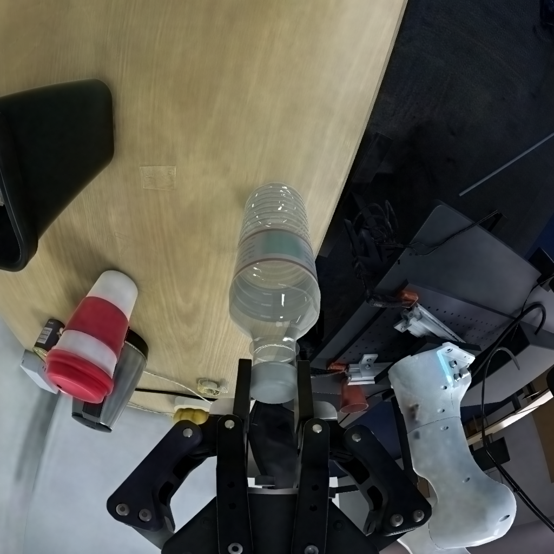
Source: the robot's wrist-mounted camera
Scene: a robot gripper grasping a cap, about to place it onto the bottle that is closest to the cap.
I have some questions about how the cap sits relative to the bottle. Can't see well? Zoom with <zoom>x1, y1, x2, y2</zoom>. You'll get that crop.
<zoom>230, 320, 330, 420</zoom>
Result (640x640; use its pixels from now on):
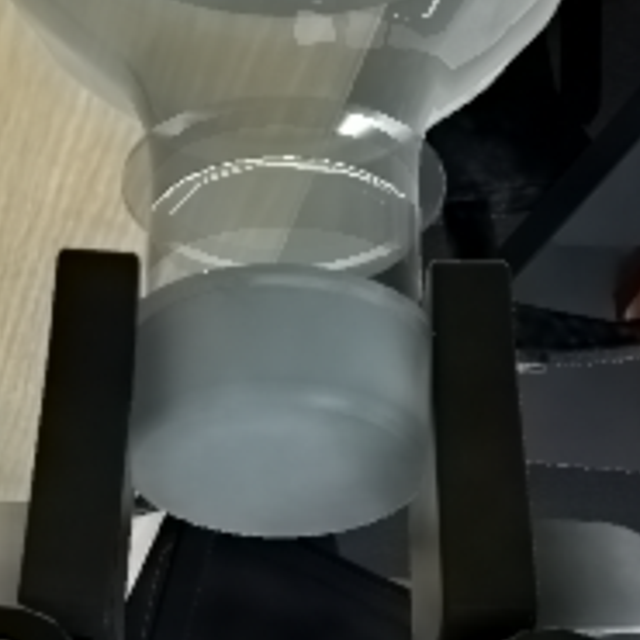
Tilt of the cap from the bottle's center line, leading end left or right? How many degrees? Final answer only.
Right, 1 degree
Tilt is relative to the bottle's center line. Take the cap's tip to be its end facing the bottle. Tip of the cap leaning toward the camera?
No
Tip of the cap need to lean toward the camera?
Yes
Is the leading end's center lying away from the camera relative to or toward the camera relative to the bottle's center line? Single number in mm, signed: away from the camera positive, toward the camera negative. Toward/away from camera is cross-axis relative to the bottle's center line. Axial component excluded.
-0.3
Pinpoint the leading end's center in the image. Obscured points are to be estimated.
(278, 354)
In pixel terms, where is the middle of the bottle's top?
(283, 229)
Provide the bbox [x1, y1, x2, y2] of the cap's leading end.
[114, 261, 443, 433]
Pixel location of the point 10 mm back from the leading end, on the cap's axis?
(276, 451)
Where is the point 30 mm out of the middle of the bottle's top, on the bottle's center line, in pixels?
(282, 527)
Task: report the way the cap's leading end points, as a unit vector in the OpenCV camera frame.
[0.01, -0.61, 0.79]
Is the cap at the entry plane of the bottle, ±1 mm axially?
No
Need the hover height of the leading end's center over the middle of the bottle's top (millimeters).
13.4 mm
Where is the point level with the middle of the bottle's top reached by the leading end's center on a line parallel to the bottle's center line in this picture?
(279, 227)
